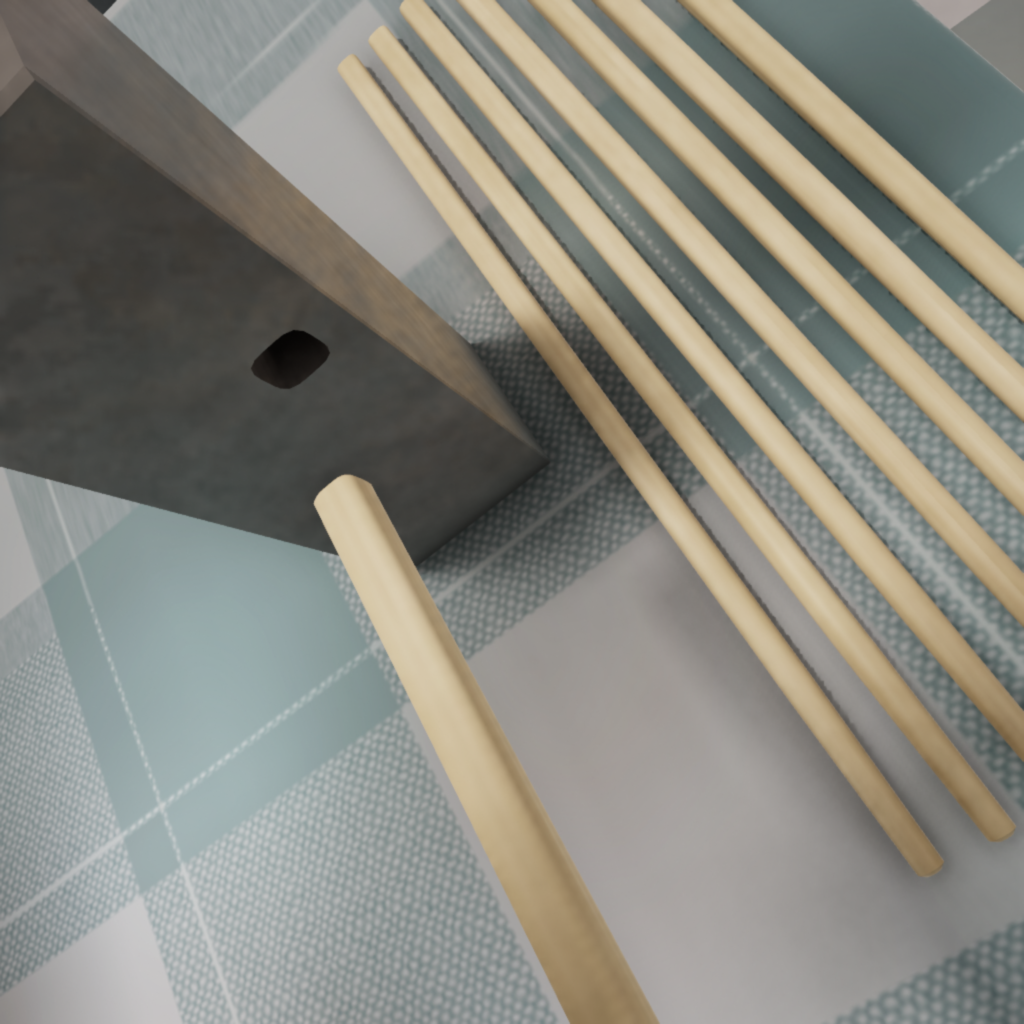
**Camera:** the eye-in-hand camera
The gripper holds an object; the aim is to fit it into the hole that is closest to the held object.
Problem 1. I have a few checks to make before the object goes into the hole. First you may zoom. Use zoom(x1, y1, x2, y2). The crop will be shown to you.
zoom(30, 230, 570, 770)
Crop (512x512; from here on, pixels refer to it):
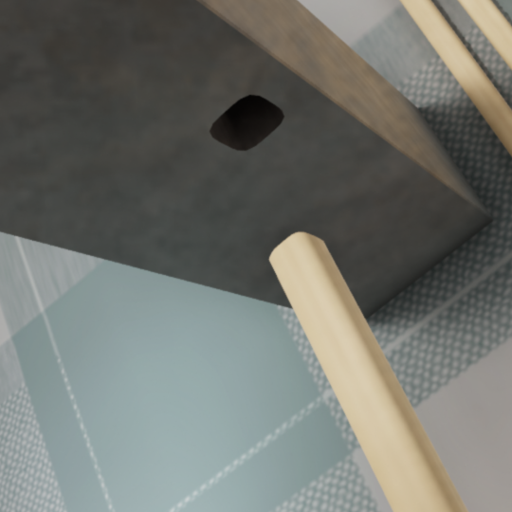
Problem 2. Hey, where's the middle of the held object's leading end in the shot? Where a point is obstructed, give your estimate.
(295, 247)
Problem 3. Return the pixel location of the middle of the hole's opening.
(247, 123)
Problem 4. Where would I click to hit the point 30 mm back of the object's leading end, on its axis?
(414, 479)
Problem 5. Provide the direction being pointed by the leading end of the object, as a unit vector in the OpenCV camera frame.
[-0.48, -0.76, 0.44]
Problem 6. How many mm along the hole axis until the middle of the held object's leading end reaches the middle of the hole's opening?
18 mm
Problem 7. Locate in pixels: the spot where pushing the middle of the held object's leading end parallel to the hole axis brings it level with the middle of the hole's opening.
(236, 139)
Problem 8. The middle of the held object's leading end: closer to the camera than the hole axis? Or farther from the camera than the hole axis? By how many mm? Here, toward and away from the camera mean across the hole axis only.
farther, 2 mm
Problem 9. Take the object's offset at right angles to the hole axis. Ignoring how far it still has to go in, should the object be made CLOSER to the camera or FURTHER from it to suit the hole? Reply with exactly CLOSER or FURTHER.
CLOSER
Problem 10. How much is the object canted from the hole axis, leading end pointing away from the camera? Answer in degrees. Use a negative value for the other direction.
+3
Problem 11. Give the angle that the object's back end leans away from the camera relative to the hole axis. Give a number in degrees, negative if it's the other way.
-3
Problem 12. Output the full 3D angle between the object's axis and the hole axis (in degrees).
3°
